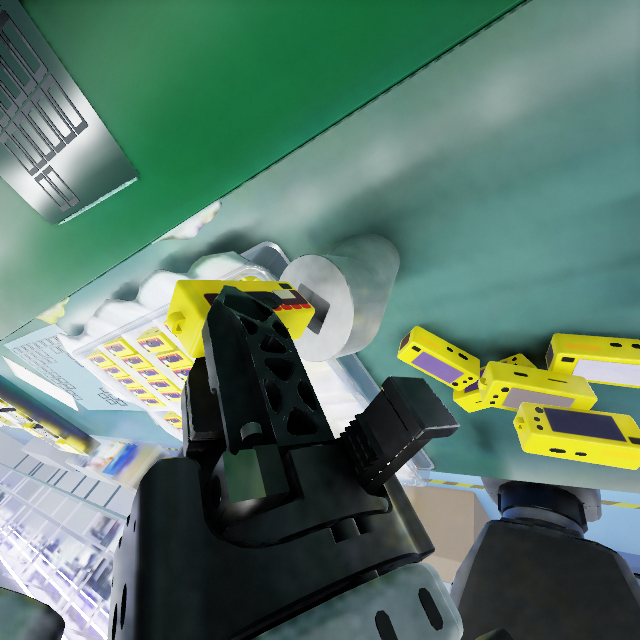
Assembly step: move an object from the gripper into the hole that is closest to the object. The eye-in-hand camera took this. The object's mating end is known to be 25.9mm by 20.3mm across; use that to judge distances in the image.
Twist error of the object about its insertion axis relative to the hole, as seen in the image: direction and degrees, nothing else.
clockwise 9°
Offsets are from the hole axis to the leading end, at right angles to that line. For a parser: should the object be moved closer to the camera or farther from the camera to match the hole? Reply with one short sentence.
It should be moved farther from the camera.
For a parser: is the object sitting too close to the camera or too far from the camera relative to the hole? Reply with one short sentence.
It is too close to the camera.
